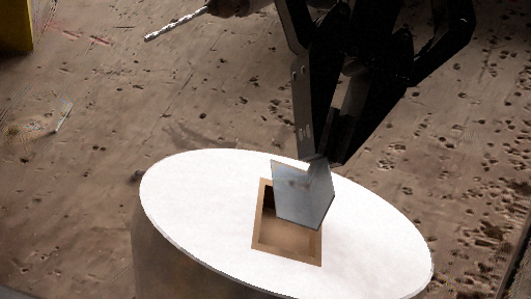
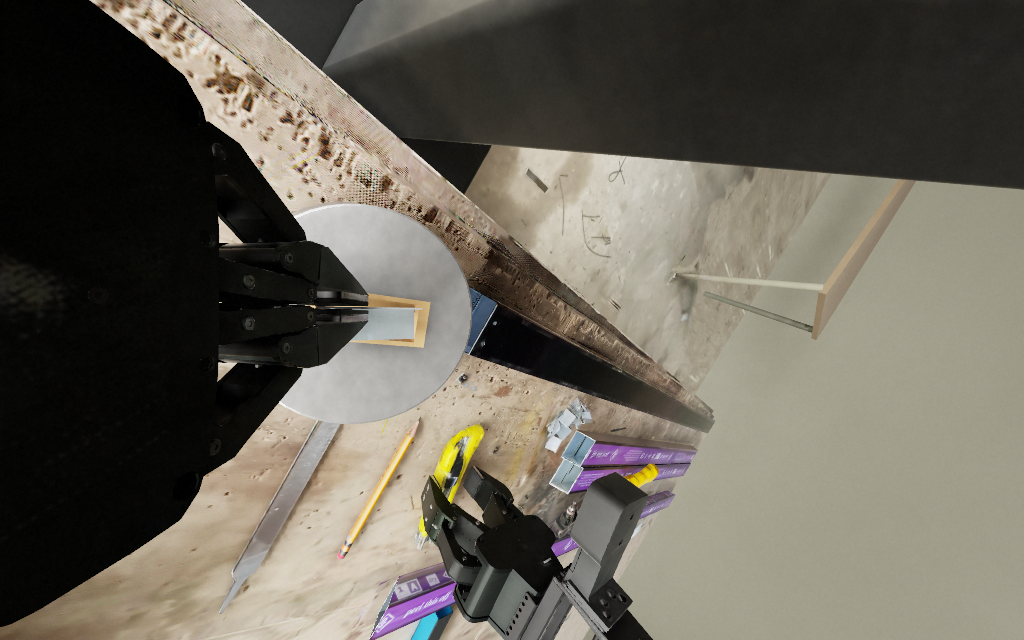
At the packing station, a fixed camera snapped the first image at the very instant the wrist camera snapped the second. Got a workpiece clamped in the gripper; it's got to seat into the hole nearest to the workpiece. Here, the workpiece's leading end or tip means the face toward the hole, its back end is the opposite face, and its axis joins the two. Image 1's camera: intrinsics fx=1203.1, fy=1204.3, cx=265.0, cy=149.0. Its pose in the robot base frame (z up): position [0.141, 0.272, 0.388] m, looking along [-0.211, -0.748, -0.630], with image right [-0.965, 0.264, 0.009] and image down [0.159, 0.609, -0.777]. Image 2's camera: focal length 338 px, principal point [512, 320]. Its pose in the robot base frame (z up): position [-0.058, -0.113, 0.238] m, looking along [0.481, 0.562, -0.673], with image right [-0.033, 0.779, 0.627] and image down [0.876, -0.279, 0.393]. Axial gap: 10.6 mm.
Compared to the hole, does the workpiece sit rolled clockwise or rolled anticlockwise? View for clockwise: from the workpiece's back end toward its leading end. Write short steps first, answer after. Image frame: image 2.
Across its leading end, its midline runs from [368, 340] to [368, 307]
Matched to the hole, that would run from [366, 339] to [370, 307]
So it's rolled about 7° anticlockwise
Answer: Anticlockwise

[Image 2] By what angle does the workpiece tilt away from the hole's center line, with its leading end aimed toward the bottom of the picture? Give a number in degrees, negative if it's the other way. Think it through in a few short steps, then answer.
Leading end at [368, 323]
10 mm back along its center line: [371, 324]
If it were straight, that would be at [370, 326]
The difference has a component of 2.2 px toward the top of the picture
At about 1.98 px/mm, that's 2.2 / 1.98 = 1.1 mm
Its back end leans asin(1.1 / 10) = 6° that way, so its leading end points toward the bottom of the picture
Answer: 6
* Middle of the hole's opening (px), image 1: [288, 219]
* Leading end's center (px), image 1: [292, 194]
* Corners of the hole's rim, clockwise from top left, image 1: [265, 184], [316, 198], [315, 257], [258, 242]
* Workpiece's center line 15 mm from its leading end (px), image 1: [307, 163]
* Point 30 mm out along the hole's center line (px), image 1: [309, 153]
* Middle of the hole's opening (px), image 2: [369, 318]
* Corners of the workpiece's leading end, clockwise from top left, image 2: [316, 306], [413, 308], [413, 338], [316, 341]
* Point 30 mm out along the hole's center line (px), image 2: [374, 327]
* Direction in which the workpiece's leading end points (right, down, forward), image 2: [-0.50, -0.03, 0.86]
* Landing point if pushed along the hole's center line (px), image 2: [366, 320]
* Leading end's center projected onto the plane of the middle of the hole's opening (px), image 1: [285, 217]
